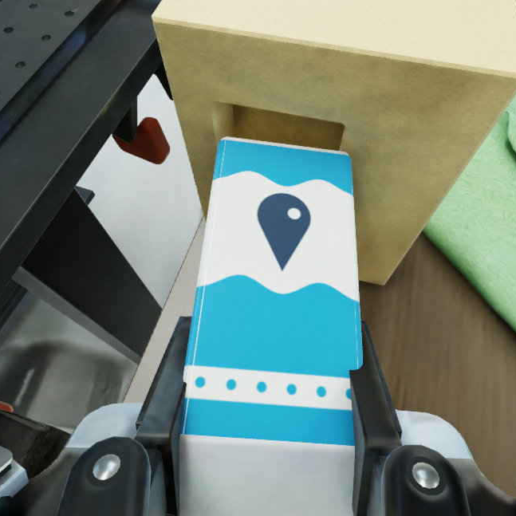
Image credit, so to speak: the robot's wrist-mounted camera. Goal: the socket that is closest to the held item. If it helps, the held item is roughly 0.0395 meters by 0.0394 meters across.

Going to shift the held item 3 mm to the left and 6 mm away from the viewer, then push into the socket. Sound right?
No. That move goes the wrong way. Swing the held item's back end 10° to the left, pivoting on its leading end. Roll it 6° anticlockwise, as seen from its back end. Shift the held item 3 mm to the left and 6 mm toward the viewer. Then guide it straight in.
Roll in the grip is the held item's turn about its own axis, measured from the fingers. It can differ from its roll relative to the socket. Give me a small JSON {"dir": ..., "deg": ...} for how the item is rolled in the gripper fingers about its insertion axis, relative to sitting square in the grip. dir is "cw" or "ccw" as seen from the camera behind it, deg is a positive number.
{"dir": "cw", "deg": 7}
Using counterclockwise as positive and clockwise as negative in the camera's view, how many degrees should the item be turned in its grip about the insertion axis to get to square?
+7°
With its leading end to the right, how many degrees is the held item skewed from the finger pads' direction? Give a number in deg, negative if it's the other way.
1
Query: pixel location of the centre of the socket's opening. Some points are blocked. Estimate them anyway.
(276, 158)
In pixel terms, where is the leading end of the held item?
(278, 179)
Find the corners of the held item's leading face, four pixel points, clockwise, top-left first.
(220, 132), (350, 148), (322, 214), (220, 203)
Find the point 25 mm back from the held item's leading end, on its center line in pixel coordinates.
(274, 246)
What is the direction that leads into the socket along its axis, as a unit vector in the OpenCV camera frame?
[0.22, -0.83, 0.51]
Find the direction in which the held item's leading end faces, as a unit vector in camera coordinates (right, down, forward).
[0.05, -0.86, 0.50]
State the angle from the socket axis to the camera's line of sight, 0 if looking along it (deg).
51°
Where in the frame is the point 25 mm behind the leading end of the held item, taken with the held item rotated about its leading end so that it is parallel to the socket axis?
(260, 244)
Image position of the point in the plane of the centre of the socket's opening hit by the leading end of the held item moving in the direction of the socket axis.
(280, 170)
